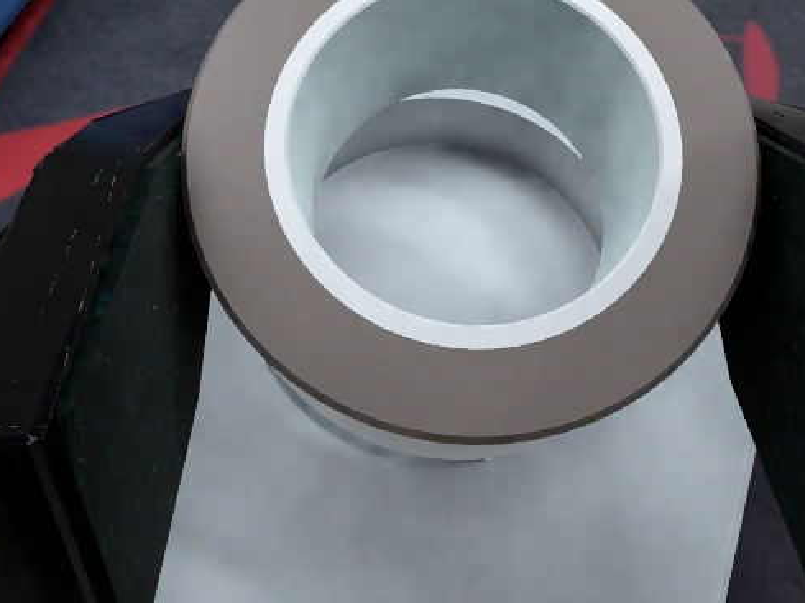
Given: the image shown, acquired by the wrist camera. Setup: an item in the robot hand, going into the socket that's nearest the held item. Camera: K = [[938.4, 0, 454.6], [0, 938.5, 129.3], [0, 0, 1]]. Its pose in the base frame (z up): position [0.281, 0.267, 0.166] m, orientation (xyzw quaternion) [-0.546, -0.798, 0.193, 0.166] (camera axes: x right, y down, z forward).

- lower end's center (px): (459, 220)
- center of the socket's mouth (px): (440, 263)
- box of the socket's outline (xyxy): [245, 98, 632, 465]
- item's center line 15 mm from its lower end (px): (468, 175)
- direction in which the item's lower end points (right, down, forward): [-0.05, 0.37, 0.93]
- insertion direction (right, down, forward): [-0.05, 0.49, 0.87]
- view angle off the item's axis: 17°
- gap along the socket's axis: 29.9 mm
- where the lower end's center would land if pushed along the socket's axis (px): (446, 309)
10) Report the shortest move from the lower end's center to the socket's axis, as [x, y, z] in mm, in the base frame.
[-6.0, -3.2, 0.0]
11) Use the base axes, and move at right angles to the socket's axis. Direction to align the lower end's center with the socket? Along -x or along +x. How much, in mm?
6.0 mm -x
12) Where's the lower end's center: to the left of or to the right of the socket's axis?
right
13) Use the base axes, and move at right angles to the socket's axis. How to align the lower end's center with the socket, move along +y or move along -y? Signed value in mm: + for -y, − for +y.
+3.2
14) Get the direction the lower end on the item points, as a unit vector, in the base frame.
[-0.12, -0.04, -0.99]
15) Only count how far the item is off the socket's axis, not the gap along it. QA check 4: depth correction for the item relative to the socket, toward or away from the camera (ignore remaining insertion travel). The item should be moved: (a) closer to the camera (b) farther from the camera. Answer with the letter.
b
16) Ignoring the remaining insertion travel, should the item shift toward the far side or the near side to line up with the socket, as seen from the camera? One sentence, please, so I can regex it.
It should shift toward the far side.
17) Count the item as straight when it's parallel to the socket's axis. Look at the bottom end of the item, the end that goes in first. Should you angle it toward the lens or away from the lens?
toward
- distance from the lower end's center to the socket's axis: 6.8 mm
